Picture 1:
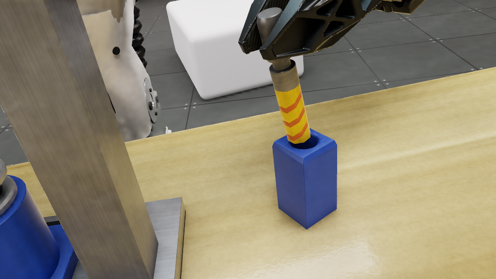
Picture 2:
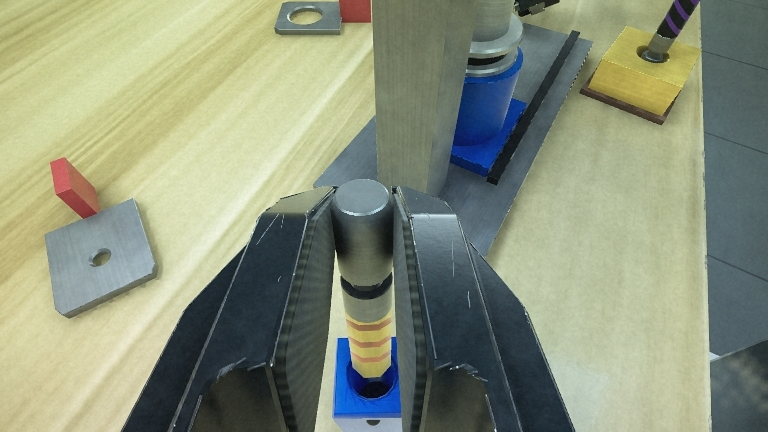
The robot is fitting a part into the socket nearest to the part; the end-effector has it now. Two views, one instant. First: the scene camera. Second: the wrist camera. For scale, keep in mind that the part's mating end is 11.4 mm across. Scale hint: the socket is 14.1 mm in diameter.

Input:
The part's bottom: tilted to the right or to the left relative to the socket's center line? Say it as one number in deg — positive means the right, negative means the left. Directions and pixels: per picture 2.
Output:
0

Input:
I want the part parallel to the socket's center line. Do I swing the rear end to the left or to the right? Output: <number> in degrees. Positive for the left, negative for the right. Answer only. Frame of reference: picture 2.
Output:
0

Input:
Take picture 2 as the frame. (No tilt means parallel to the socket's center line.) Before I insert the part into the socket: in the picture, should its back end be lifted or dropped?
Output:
Dropped

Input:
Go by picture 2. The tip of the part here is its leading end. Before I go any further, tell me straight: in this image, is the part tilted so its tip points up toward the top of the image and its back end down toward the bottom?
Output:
No

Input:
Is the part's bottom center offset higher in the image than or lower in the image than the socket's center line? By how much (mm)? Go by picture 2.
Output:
3.1 mm higher

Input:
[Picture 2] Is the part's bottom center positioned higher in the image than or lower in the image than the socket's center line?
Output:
Higher
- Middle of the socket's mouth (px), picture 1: (303,140)
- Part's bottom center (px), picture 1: (299,136)
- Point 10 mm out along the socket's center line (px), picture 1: (303,123)
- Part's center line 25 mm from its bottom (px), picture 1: (289,95)
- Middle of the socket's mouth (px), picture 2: (372,373)
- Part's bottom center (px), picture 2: (371,359)
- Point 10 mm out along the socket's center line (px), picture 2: (371,364)
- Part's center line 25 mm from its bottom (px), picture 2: (368,314)
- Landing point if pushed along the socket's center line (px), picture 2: (372,362)
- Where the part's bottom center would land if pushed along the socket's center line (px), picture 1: (299,143)

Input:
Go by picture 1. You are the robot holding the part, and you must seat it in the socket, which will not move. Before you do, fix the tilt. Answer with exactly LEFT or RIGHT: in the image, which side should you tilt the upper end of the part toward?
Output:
RIGHT

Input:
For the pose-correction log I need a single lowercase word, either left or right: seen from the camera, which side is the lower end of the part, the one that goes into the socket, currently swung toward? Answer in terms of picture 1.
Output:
right
